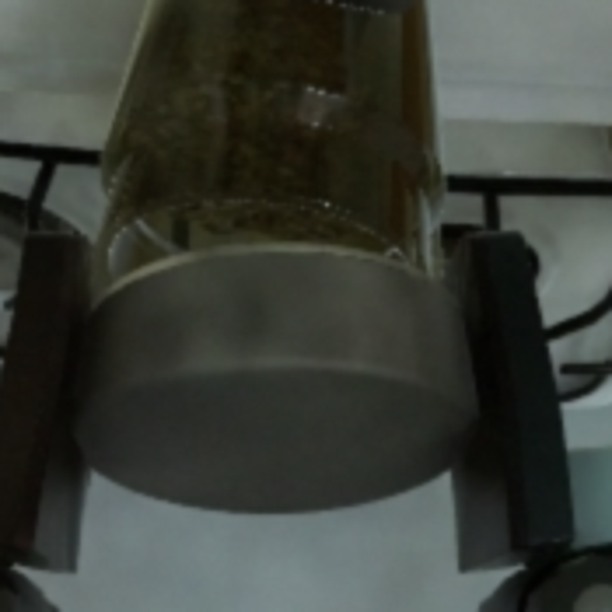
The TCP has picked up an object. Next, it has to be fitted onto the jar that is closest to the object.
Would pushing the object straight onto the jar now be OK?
No. Swing the object's back end 6 degrees left and 6 degrees away from the camera, pivoting on its leading end. Shift the object 2.5 mm left and 5.2 mm towards the camera. Then guide it straight on.
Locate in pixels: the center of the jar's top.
(259, 290)
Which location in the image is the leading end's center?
(273, 353)
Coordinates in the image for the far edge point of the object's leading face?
(264, 428)
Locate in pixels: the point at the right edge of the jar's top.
(427, 304)
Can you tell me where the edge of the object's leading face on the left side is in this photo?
(81, 343)
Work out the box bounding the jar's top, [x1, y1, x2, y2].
[92, 193, 429, 357]
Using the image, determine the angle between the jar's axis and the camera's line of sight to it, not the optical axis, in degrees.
62 degrees
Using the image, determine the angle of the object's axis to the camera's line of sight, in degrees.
61 degrees
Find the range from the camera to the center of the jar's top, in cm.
9.1 cm
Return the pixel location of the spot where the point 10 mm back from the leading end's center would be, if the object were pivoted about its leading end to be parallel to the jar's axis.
(264, 432)
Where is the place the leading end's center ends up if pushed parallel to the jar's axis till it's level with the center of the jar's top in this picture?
(278, 312)
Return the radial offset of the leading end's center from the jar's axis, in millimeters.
5.8 mm
